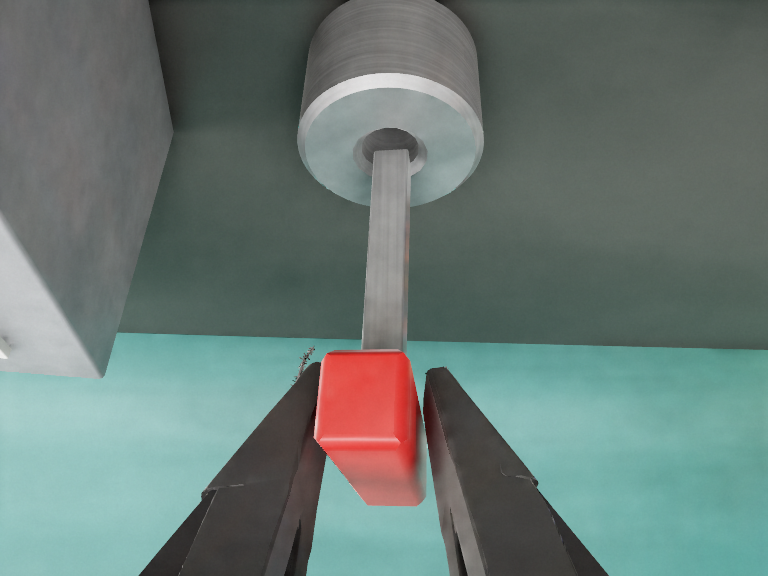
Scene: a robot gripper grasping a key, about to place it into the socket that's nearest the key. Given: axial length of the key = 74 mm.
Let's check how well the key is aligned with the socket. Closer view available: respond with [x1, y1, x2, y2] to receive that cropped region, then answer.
[270, 90, 460, 280]
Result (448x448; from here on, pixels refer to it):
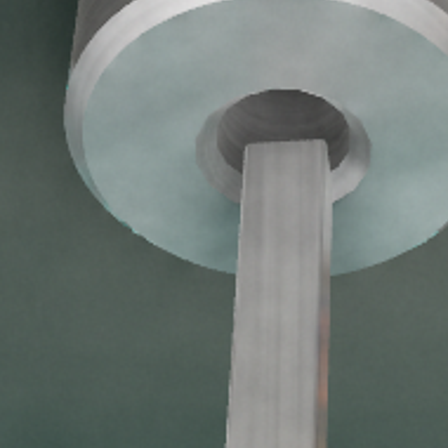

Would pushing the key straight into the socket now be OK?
Yes. It's lined up and straight, so slide it straight in.

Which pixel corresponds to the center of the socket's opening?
(283, 153)

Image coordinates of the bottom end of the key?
(289, 165)

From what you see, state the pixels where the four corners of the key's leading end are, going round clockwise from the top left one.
(244, 139), (326, 134), (332, 189), (255, 193)

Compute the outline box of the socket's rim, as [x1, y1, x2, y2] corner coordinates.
[201, 93, 365, 208]

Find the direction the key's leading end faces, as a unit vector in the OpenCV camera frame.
[0.04, -0.87, 0.50]

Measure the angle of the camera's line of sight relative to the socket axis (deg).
46.7

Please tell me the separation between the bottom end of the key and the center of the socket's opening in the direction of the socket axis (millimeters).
1

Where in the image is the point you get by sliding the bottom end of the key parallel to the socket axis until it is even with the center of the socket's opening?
(289, 156)

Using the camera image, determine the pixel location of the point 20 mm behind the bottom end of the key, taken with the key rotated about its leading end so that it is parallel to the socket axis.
(285, 326)
